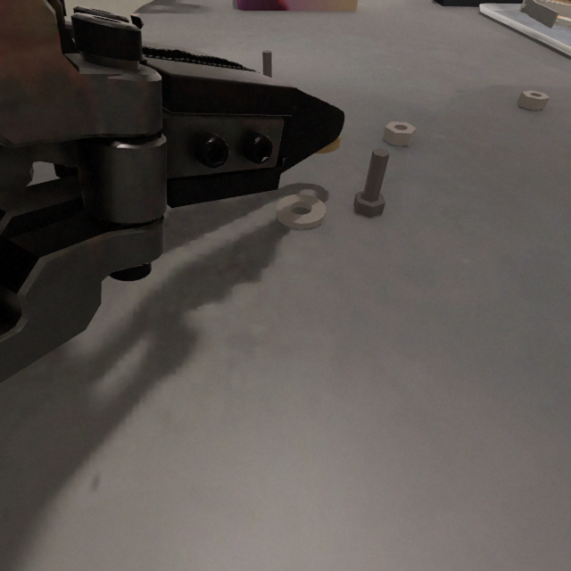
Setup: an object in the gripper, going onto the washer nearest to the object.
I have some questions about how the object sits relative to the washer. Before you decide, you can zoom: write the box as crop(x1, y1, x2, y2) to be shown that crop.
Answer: crop(210, 120, 370, 280)
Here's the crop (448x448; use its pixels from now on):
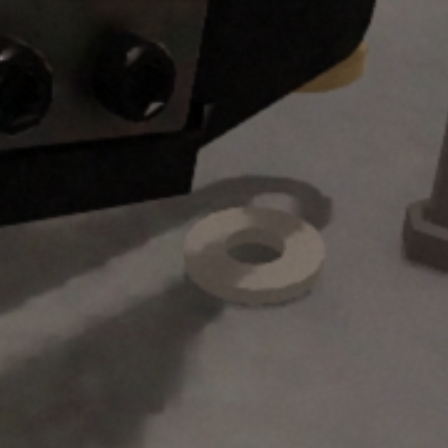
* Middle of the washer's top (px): x=254, y=246
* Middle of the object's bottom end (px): x=300, y=62
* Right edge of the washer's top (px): x=325, y=250
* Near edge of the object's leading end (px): x=299, y=93
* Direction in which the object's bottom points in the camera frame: [0.00, 0.68, 0.74]
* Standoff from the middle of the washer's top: 15.9 mm
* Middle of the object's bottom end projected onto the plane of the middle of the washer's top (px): x=289, y=193
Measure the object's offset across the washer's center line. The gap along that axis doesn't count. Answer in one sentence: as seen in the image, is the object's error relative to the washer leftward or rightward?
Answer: Its error is rightward.
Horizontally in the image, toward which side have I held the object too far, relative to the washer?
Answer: The right.
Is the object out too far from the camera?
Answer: Yes
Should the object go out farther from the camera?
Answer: No
